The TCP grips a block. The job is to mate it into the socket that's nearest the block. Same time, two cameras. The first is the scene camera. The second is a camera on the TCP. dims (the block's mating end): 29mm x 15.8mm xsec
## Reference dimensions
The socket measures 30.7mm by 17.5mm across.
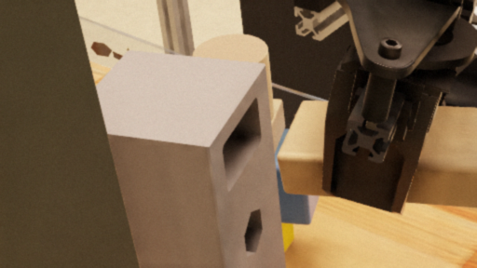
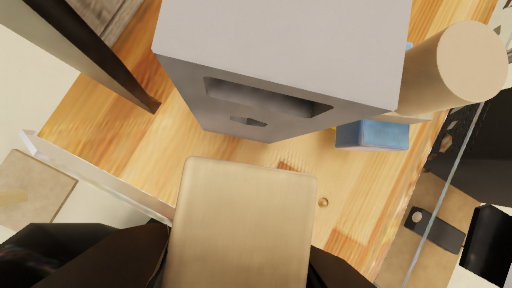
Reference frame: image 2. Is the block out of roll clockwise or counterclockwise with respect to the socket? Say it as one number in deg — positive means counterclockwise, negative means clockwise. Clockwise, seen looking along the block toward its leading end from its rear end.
5

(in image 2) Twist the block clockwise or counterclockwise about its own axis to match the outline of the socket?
clockwise

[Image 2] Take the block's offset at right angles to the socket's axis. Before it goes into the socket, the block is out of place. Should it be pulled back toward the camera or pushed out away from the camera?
Pushed out

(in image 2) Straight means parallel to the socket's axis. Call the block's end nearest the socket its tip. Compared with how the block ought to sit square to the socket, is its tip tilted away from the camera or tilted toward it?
Away from the camera

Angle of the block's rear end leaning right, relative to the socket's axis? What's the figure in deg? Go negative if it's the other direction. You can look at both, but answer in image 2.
2

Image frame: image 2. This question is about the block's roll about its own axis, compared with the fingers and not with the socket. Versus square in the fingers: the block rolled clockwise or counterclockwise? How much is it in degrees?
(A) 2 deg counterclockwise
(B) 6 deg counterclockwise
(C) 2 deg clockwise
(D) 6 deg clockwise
B

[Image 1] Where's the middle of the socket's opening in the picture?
(242, 143)

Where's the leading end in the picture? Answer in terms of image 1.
(292, 145)

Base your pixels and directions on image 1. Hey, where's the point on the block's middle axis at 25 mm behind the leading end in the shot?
(371, 150)

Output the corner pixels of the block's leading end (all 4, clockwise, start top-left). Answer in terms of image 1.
(301, 97), (308, 136), (282, 195), (274, 155)

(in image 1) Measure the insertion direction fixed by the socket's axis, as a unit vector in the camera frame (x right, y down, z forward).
[-0.93, -0.12, 0.35]

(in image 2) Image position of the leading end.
(251, 165)

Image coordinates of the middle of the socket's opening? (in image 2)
(264, 100)

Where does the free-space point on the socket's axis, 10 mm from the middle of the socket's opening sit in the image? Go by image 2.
(257, 139)

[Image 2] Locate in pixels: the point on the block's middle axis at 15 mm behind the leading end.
(241, 229)

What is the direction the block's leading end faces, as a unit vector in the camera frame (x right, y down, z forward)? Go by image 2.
[0.15, -0.98, 0.13]

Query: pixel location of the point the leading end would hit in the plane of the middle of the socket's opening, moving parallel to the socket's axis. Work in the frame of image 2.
(264, 98)

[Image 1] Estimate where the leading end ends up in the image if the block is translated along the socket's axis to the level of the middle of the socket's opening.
(241, 139)

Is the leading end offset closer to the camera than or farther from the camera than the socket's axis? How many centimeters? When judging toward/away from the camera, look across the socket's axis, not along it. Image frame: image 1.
0.2 cm closer
